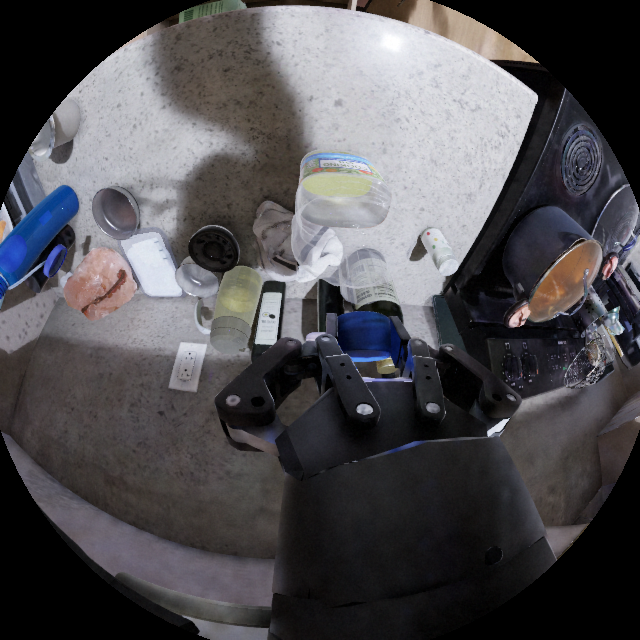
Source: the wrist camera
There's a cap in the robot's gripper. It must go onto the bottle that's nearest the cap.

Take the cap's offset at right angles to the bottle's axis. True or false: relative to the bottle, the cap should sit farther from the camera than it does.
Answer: False
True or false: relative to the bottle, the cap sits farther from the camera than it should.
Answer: True
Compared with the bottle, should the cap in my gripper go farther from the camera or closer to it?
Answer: It should go closer to the camera.
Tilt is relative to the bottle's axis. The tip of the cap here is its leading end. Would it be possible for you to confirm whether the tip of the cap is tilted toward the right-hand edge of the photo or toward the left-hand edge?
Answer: It is tilted toward the right-hand edge.
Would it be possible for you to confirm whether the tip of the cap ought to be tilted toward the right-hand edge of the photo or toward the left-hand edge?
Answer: It ought to be tilted toward the left-hand edge.
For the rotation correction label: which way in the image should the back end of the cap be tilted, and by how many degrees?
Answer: Right, 7°
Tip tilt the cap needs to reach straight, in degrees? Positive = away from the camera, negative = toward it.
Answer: +14°
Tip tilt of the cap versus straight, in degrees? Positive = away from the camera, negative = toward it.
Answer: -14°
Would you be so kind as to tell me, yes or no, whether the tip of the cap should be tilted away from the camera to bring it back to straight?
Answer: Yes
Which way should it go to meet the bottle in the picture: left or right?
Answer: Right
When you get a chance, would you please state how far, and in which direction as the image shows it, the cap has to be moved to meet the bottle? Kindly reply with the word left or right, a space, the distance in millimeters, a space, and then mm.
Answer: right 6.6 mm
